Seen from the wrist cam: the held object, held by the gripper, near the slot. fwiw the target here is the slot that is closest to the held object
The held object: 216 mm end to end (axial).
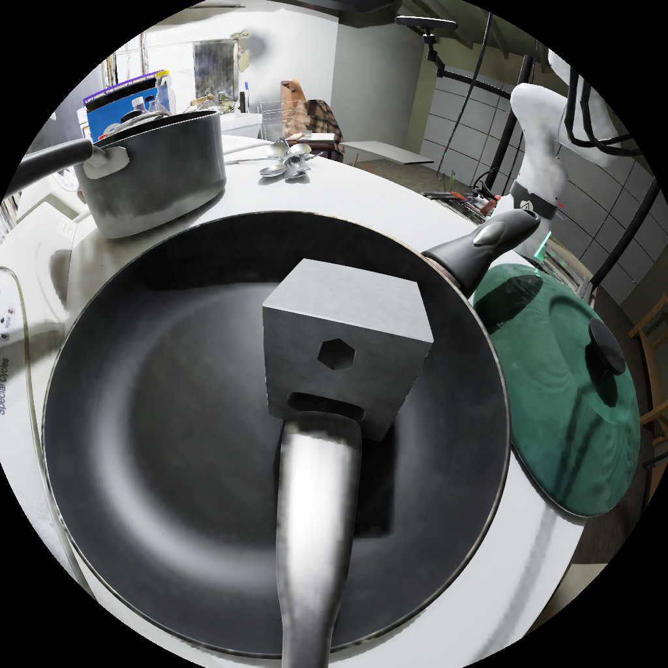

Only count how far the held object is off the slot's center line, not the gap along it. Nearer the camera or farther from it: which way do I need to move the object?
Nearer the camera.
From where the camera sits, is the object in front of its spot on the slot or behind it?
behind
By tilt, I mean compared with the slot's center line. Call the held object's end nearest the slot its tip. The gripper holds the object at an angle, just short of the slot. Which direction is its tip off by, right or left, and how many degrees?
Left, 7.0 degrees
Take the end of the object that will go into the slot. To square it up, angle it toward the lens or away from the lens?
Toward the lens
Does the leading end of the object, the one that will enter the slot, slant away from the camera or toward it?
away
